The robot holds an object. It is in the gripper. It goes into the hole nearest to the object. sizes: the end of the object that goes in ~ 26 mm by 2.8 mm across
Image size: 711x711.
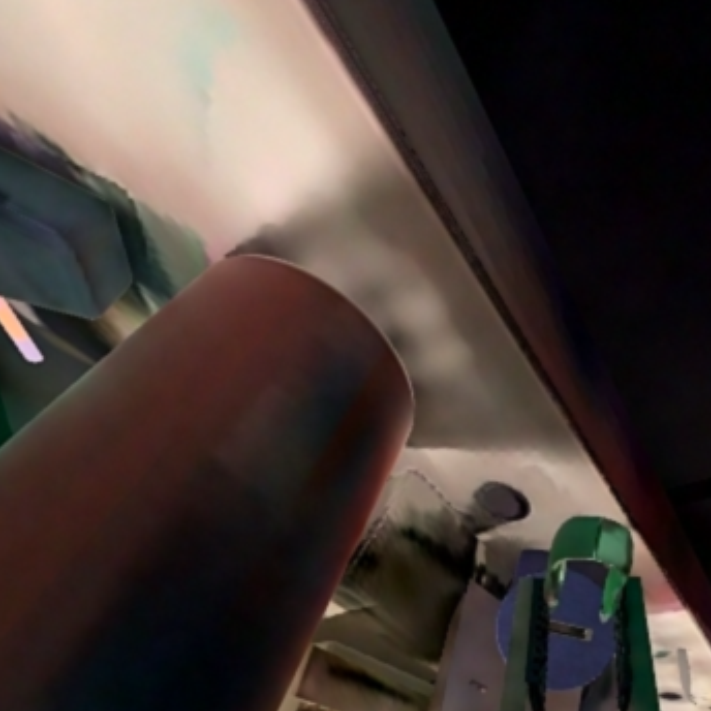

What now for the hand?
Tilt the object's back end 6° right, pivoting on its leading end. Turn it 3° clockwise, as seen from its back end. Shift the object 6 mm left and 2 mm toward the bottom of the picture. Then push it straight in.

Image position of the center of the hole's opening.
x=558, y=628

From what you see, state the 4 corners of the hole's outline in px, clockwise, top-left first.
x=532, y=617, x=586, y=629, x=584, y=639, x=530, y=627

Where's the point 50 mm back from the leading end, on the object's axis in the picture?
x=581, y=598

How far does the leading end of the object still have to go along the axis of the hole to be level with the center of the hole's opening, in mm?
Can't tell exactly when looking along the axis: about 3 to 26 mm. A look from the side would settle it.

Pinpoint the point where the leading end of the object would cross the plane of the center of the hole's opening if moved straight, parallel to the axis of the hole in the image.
x=570, y=625

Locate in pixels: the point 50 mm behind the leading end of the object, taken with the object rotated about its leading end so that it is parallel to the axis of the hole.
x=595, y=596
